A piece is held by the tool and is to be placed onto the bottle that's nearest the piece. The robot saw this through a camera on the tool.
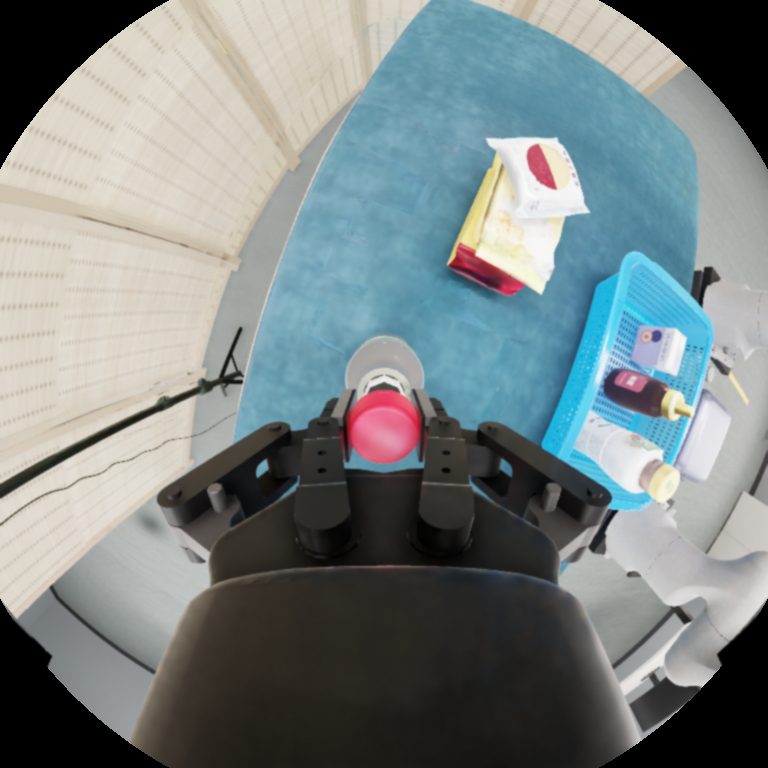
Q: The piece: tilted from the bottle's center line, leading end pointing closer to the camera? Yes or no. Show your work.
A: If it were straight, the piece would be seen about 19° from end-on
It's seen about 26° from end-on
Its rear end leans 26 - 19 = 7° farther from the camera, so its leading end points closer to the camera
So: yes
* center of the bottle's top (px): (383, 401)
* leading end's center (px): (383, 420)
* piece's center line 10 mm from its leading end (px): (384, 430)
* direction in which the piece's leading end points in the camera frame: [0.00, -0.34, 0.94]
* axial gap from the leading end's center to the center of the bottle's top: 31.9 mm
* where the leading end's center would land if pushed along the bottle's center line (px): (384, 402)
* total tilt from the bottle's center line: 8°
